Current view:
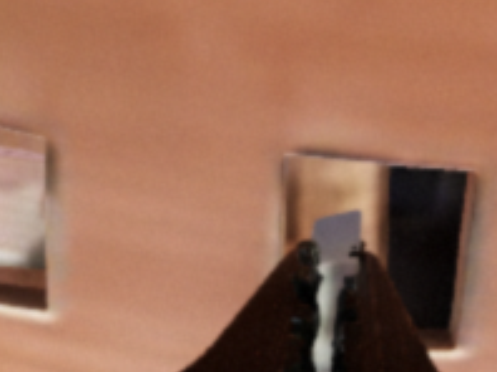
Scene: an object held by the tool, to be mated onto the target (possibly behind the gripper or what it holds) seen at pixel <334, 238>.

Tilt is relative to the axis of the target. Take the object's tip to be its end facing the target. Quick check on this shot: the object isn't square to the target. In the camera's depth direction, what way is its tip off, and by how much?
Toward the camera, 12°

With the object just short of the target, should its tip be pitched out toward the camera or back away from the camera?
Back away from the camera

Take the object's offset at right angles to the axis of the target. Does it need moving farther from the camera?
Yes.

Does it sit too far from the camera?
No.
